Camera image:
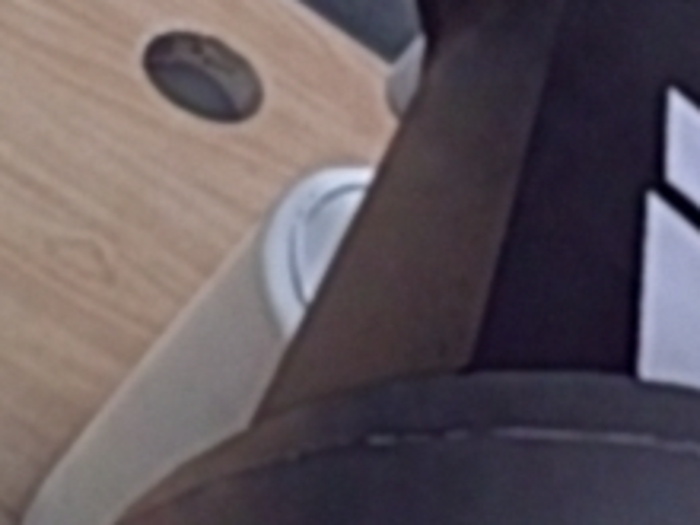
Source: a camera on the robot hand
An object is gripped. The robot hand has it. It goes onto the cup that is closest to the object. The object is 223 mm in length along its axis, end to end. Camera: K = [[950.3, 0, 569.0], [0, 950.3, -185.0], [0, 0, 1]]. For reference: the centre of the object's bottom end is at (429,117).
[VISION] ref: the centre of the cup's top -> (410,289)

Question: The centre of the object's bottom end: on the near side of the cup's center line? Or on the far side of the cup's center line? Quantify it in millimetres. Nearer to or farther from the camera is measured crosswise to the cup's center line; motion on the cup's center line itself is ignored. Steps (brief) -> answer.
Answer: Bottom at (429,117), cup at (410,289)
Gap along the axis ≈ 31.8 mm
Pushed straight on, it lands at (343,229)
Its miss has a component of 0.3 px to the far side
Scale that way ≈ 3.26 px/mm
Offset = 0.3 / 3.26 = 0.1 mm
=> 0.1 mm to the far side

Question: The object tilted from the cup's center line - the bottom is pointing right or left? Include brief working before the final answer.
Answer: Bottom at (429,117)
10 mm back along its center line: (461,83)
If it were straight, that would be at (457,80)
The difference has a component of 4.4 px right
At about 5.05 px/mm, that's 4.4 / 5.05 = 0.9 mm
Its back end leans asin(0.9 / 10) = 5° that way, so its bottom points left
=> Left

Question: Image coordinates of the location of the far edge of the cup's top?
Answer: (462,212)

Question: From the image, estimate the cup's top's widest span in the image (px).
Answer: 329

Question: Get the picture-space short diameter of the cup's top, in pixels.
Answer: 214

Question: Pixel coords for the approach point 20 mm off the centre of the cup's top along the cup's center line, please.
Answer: (465,220)
